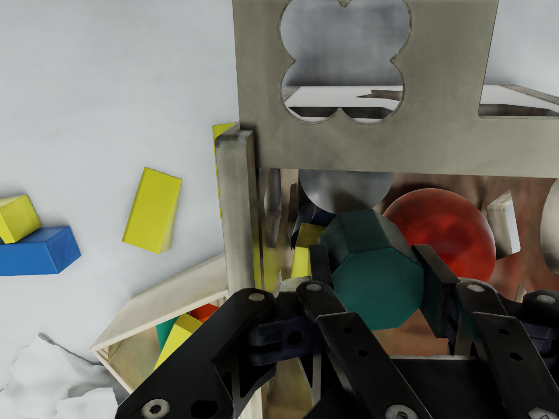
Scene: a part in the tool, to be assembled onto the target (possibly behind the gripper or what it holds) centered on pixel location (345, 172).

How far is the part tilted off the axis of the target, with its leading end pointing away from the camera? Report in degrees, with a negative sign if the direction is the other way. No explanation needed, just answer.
2

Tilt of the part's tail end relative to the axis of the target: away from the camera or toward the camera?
Toward

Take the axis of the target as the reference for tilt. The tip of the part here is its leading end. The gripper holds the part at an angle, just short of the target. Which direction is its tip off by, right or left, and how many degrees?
Left, 8 degrees

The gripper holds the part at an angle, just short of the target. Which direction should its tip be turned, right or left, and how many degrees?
Right, 8 degrees

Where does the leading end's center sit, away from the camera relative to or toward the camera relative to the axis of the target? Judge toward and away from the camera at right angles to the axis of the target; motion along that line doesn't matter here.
Away

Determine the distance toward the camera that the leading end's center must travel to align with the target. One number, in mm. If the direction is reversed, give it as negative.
27
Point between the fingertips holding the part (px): [366, 264]
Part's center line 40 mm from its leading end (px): [375, 291]
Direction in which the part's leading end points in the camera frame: [0.03, -0.36, 0.93]
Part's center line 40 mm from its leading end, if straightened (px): [360, 294]
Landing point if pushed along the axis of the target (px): [358, 218]
